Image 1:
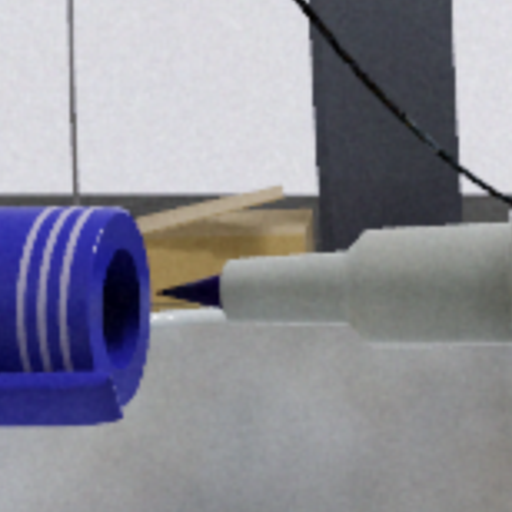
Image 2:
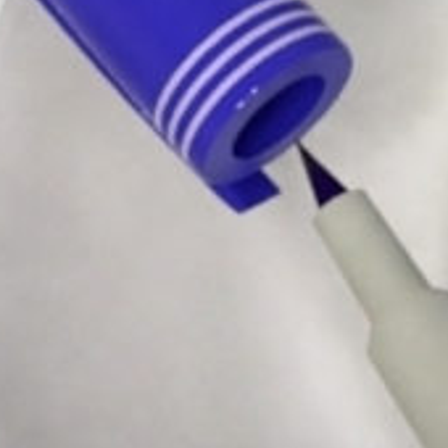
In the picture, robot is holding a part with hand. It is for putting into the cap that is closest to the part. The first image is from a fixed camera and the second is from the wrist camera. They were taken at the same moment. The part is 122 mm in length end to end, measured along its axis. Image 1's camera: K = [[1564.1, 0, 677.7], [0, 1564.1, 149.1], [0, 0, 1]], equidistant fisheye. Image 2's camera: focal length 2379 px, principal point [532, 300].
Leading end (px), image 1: [151, 292]
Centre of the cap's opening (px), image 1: [121, 309]
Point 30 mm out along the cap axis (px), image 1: [449, 316]
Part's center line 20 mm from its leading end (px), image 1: [360, 288]
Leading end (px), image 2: [293, 136]
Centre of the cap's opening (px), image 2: [278, 117]
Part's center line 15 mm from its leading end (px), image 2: [379, 270]
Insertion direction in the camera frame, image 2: [-0.66, -0.72, 0.21]
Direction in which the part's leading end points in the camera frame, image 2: [-0.54, -0.81, 0.22]
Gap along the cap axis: 2.8 mm
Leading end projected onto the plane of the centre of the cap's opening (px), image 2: [273, 114]
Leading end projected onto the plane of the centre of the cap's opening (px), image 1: [122, 292]

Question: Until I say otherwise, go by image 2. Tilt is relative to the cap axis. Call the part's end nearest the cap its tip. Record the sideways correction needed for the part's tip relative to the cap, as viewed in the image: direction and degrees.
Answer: Left, 9°

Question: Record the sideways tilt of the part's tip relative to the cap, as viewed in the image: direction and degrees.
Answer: Right, 9°

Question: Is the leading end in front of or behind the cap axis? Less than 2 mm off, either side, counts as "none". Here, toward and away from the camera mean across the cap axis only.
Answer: none

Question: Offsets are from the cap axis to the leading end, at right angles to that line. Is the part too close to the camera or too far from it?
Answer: Too close

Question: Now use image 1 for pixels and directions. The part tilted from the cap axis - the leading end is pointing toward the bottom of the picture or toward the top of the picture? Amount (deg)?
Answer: 2° down

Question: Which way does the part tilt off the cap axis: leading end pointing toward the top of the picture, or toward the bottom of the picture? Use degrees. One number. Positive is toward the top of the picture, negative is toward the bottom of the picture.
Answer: -2

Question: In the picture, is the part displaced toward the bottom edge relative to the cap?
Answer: No

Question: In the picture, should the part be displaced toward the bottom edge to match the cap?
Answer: Yes
